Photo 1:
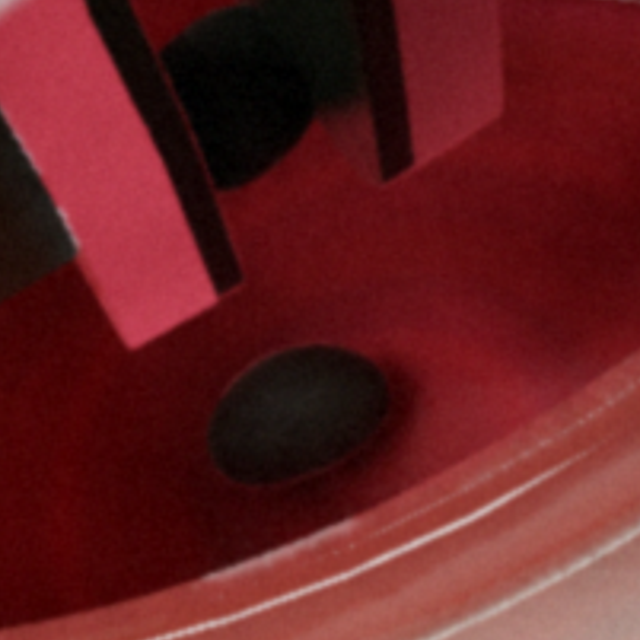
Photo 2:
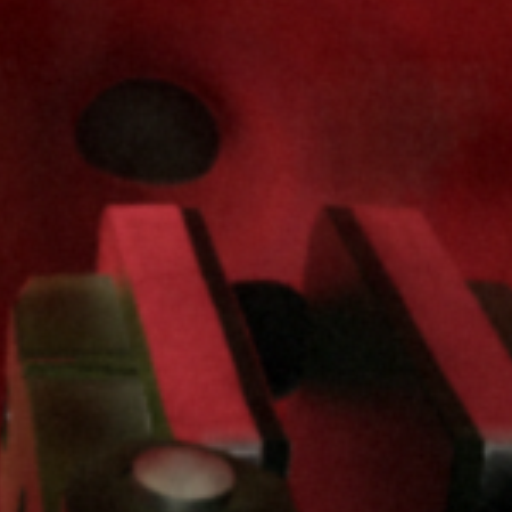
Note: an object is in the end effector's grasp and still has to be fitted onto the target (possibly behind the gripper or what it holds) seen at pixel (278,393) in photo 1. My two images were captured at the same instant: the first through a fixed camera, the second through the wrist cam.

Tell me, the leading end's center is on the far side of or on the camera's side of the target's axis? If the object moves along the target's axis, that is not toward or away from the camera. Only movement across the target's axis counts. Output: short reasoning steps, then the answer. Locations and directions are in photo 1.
Photo 1: leading end at (229, 117), target at (278, 393)
Photo 2: leading end at (244, 327), target at (147, 140)
Let g be the gap along the axis, d the offset away from photo 1's camera, and s the offset to the right in photo 1
s ≈ 5.3 mm
In photo 1 it looks 14.2 mm out along the axis: 0.49 g + 0.87 d - 0.03 s = 14.2
In photo 2 it looks 14.2 mm out along the axis: 0.3 g - 0.91 d + 0.29 s = 14.2
Solving: g = 34.1 mm, d = -2.7 mm
So: camera's side
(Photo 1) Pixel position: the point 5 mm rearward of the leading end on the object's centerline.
(208, 72)
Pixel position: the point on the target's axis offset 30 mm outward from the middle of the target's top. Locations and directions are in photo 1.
(143, 173)
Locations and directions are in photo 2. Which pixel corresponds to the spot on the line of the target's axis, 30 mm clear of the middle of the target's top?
(170, 263)
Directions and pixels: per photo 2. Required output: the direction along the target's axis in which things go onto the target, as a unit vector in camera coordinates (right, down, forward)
[0.05, -0.38, 0.92]
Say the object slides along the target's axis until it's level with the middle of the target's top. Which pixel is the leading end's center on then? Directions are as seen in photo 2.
(206, 178)
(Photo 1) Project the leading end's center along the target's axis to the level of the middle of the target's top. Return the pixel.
(370, 383)
